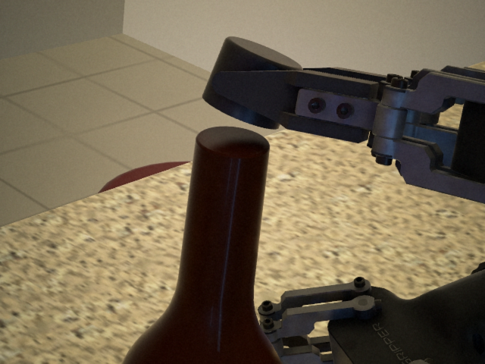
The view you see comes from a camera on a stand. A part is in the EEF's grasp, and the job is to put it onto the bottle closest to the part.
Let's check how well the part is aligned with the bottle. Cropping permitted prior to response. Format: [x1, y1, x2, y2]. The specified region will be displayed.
[130, 40, 310, 220]
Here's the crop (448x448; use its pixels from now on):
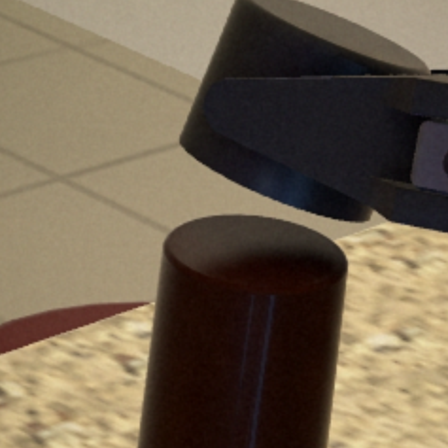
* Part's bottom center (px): [275, 177]

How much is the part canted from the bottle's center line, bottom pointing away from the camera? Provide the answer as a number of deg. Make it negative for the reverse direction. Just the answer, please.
-10

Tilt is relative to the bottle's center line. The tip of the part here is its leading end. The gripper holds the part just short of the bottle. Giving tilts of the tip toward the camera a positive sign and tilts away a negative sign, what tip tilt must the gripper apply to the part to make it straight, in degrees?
-10°
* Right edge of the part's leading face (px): [371, 216]
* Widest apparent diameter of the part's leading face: 207 px
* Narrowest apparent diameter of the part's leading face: 41 px
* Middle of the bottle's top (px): [256, 250]
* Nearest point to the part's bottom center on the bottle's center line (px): [264, 186]
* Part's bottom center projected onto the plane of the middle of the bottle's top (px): [267, 241]
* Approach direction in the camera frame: [-0.11, 0.89, 0.44]
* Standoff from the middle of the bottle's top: 10 mm
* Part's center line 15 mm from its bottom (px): [313, 85]

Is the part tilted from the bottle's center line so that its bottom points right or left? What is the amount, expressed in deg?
15 degrees left

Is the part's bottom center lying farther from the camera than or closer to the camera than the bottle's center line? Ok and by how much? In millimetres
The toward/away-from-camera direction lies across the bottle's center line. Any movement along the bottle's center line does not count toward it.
4 mm farther

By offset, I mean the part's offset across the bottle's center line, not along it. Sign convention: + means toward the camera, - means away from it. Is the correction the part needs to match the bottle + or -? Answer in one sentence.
The correction is +.
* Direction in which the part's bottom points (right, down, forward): [-0.38, 0.89, 0.25]
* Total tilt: 18 degrees
